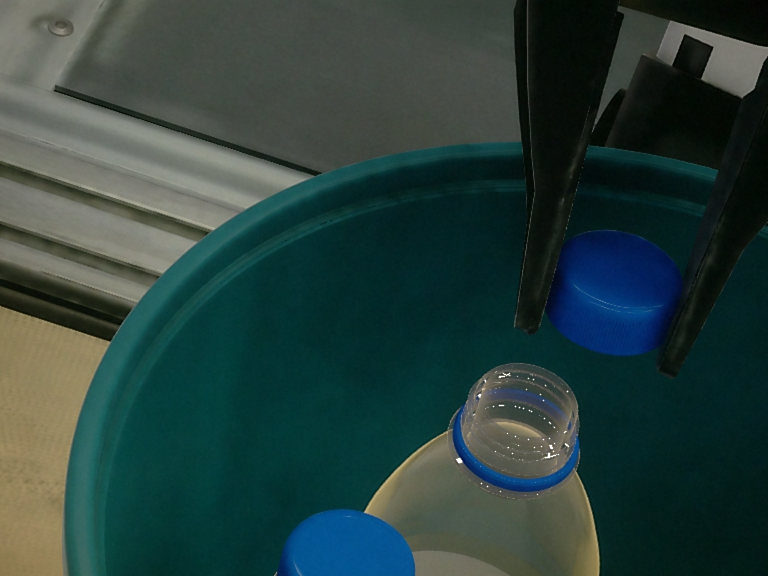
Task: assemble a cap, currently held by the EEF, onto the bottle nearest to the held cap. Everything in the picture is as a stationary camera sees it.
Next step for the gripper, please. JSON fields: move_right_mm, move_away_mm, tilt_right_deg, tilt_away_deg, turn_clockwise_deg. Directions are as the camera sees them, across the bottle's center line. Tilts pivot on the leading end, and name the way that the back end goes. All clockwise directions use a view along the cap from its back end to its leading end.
{"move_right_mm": -11.3, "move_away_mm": -8.8, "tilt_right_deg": 2, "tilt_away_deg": -4, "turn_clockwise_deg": 0}
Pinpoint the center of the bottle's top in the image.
(527, 401)
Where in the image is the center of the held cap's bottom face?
(608, 310)
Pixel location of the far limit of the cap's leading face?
(620, 270)
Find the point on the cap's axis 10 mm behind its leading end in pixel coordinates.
(617, 278)
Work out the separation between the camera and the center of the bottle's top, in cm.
61.3 cm
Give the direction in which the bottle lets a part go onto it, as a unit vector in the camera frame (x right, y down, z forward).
[-0.17, 0.69, 0.70]
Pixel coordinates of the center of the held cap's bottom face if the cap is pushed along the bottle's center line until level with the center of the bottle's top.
(581, 390)
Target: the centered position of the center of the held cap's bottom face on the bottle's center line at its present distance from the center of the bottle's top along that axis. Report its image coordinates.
(552, 320)
